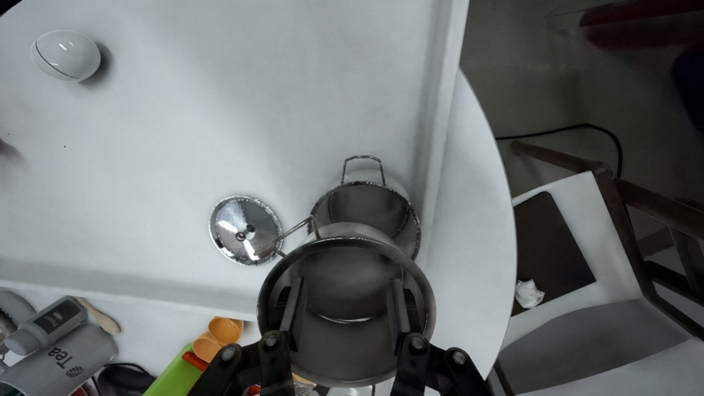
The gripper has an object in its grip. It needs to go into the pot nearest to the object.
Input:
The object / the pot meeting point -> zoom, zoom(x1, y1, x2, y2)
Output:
zoom(270, 136, 530, 396)
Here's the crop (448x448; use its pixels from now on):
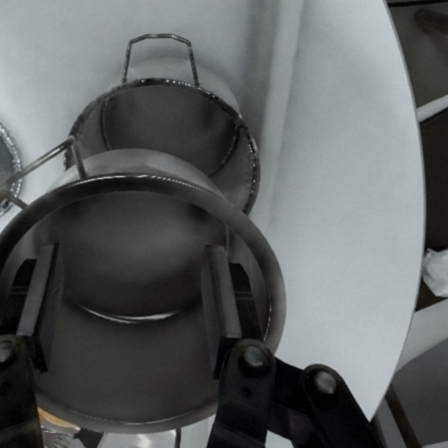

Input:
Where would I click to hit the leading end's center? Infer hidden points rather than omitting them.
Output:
(134, 239)

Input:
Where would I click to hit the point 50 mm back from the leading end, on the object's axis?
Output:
(131, 329)

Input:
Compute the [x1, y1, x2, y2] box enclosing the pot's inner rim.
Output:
[70, 85, 253, 253]

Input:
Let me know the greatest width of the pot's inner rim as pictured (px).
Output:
184 px

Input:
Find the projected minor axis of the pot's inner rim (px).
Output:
163 px

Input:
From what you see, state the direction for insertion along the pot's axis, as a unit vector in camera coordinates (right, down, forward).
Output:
[0.13, -0.32, 0.94]

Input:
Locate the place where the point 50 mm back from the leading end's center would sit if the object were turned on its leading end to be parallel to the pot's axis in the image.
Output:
(110, 335)

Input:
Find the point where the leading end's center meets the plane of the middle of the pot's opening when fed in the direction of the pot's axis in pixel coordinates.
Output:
(144, 198)

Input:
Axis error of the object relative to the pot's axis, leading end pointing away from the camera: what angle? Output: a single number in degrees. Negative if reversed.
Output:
5

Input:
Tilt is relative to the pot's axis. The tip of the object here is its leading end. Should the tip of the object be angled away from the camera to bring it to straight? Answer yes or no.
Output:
no

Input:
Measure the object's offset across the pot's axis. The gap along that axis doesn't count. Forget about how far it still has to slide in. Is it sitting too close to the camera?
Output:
No

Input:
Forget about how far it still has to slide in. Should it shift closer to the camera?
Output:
Yes

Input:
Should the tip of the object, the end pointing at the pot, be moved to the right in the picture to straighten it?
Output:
Yes

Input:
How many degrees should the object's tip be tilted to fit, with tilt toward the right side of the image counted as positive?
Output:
7°
